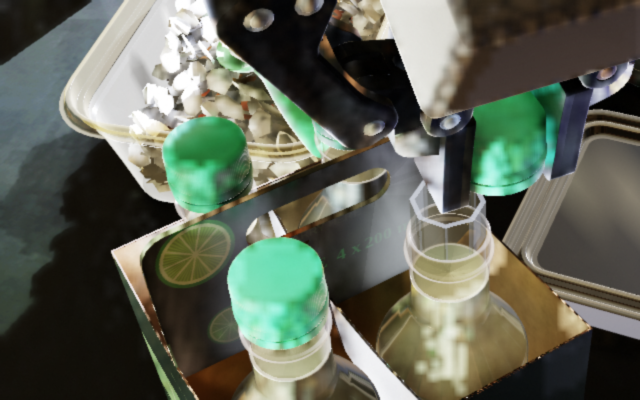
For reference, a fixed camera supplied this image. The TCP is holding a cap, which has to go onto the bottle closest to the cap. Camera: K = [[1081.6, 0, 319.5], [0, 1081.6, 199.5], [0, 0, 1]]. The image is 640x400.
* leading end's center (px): (496, 163)
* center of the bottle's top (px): (447, 200)
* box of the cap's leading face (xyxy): [449, 131, 545, 196]
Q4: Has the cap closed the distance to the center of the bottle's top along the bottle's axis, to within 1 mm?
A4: no
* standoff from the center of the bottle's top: 14 mm
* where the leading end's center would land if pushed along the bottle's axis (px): (495, 199)
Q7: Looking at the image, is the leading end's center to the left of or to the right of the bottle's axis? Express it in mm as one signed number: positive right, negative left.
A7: 13
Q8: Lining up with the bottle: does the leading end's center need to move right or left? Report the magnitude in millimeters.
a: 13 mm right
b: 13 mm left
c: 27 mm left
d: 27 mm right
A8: b
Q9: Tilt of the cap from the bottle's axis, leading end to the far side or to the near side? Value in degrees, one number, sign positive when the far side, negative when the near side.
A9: -1
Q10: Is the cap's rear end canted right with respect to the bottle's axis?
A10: no
